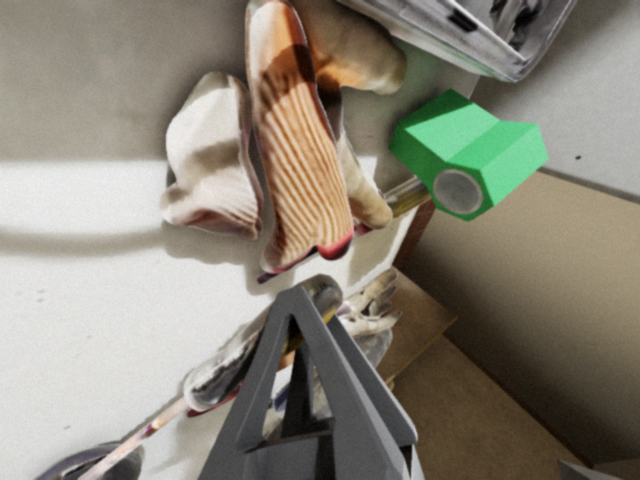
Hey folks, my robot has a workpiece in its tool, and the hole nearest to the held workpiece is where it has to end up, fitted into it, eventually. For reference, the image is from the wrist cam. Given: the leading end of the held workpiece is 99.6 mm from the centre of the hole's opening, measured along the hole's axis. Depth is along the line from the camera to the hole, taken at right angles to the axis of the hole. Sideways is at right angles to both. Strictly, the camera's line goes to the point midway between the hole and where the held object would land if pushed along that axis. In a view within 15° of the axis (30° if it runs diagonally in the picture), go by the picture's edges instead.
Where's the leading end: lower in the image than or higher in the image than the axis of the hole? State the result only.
Higher
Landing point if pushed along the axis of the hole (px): (454, 189)
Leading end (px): (337, 282)
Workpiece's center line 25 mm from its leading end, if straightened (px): (302, 311)
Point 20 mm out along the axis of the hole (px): (434, 209)
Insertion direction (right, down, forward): [0.79, -0.58, 0.19]
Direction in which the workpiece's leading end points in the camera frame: [0.79, -0.61, 0.00]

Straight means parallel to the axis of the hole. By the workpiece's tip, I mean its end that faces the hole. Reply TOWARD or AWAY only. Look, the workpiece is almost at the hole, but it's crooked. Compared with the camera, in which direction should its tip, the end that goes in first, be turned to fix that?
AWAY

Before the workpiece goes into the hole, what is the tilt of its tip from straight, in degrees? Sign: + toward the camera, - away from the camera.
+11°

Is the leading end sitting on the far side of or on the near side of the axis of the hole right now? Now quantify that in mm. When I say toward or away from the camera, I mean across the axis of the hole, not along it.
Near side, 2 mm

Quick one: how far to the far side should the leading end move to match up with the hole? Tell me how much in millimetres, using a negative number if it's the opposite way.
2
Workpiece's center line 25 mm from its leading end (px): (303, 309)
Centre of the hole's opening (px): (455, 192)
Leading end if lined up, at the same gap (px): (339, 285)
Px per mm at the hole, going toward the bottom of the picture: 1.6
